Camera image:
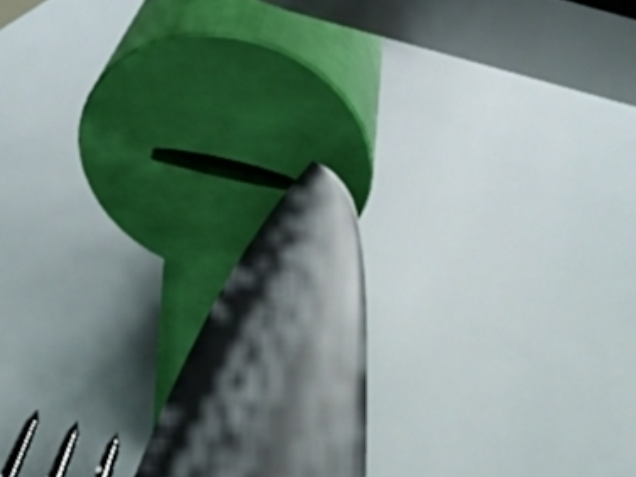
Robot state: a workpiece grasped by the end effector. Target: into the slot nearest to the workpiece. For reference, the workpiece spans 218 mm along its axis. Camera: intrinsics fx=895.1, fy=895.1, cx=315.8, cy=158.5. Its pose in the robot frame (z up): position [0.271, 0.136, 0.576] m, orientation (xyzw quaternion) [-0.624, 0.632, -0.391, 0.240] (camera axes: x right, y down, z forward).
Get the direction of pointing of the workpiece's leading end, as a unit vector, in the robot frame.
[0.97, -0.23, 0.01]
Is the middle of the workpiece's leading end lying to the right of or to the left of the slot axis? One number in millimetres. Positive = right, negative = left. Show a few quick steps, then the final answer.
Leading end at (322, 166), slot at (223, 168)
Gap along the axis ≈ 10.3 mm
Pushed straight in, it lands at (330, 114)
Its miss has a component of 91.8 px right
Scale that way ≈ 8.46 px/mm
Offset = 91.8 / 8.46 = 10.9 mm
Answer: 10.9
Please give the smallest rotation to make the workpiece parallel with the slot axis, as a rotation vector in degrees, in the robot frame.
[0, 1, 2]
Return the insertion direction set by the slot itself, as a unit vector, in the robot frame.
[0.98, -0.20, 0.00]
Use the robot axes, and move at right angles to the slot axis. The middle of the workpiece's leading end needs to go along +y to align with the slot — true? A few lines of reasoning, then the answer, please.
Move right ≈ -10.9 mm, along [-0.20, -0.98, -0.03]
Move to the far side ≈ 11.1 mm, along [0.01, 0.03, -1.00]
y: -10.9 × -0.98 + 11.1 × 0.03 = 11.0 mm
Answer: Yes
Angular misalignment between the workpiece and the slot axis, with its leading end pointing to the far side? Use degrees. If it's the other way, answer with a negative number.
-1
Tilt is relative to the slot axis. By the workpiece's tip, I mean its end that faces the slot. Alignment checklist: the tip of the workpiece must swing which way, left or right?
left
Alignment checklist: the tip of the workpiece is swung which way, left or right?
right
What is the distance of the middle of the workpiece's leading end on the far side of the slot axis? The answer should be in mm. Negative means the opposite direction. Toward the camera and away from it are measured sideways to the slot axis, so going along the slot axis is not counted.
-11.1
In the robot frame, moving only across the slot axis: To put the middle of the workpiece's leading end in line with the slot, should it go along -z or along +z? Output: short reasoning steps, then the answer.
Move right ≈ -10.9 mm, along [-0.20, -0.98, -0.03]
Move to the far side ≈ 11.1 mm, along [0.01, 0.03, -1.00]
z: -10.9 × -0.03 + 11.1 × -1.0 = -10.8 mm
Answer: -z
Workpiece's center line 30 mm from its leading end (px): (277, 389)
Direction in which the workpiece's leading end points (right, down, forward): [0.12, -0.58, 0.81]
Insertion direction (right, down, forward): [0.10, -0.57, 0.81]
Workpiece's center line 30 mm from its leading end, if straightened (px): (288, 388)
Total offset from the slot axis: 15.5 mm
